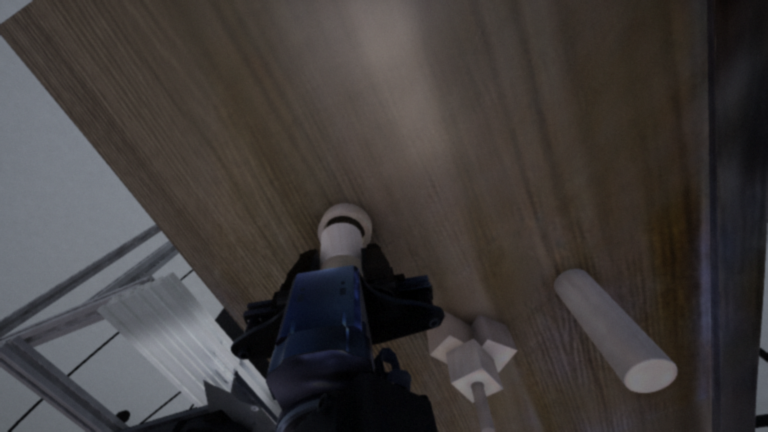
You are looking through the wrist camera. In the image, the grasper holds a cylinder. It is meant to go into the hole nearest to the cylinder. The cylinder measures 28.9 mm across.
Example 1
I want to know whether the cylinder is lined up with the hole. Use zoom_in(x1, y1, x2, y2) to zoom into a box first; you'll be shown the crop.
zoom_in(300, 170, 400, 270)
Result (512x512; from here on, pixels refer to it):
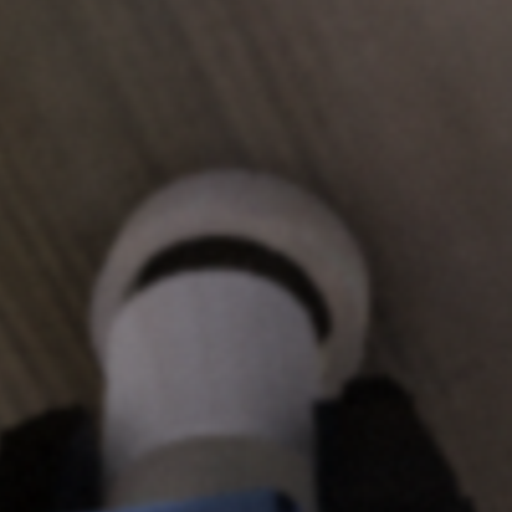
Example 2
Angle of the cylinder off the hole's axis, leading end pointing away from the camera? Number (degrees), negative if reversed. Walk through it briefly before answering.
Leading end at (212, 347)
20 mm back along its center line: (216, 451)
If it were straight, that would be at (188, 421)
The difference has a component of 24.5 px further from the camera
At about 6.53 px/mm, that's 24.5 / 6.53 = 3.8 mm
Its back end leans asin(3.8 / 20) = 11° that way, so its leading end points nearer to the camera
So: -11
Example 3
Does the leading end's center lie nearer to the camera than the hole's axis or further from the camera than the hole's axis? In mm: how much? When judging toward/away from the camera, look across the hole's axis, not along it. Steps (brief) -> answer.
Leading end at (212, 347), hole at (225, 333)
Gap along the axis ≈ 13.4 mm
Pushed straight in, it lands at (227, 303)
Its miss has a component of 29.7 px nearer to the camera
Scale that way ≈ 5.9 px/mm
Offset = 29.7 / 5.9 = 5.0 mm
So: 5.0 mm nearer
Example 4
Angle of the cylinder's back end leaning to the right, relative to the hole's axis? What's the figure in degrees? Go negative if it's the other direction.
+13
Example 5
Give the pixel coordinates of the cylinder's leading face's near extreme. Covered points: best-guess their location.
(242, 270)
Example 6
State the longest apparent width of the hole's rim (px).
215
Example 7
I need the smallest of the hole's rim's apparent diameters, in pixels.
186
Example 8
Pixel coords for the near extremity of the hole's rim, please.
(255, 242)
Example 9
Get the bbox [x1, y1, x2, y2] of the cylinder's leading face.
[108, 268, 315, 419]
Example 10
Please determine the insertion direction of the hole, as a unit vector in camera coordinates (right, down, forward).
[0.03, -0.42, 0.91]
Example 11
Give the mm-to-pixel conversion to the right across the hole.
6.7
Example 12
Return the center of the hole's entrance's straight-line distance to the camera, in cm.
23.7 cm
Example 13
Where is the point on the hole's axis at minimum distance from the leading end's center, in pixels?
(211, 378)
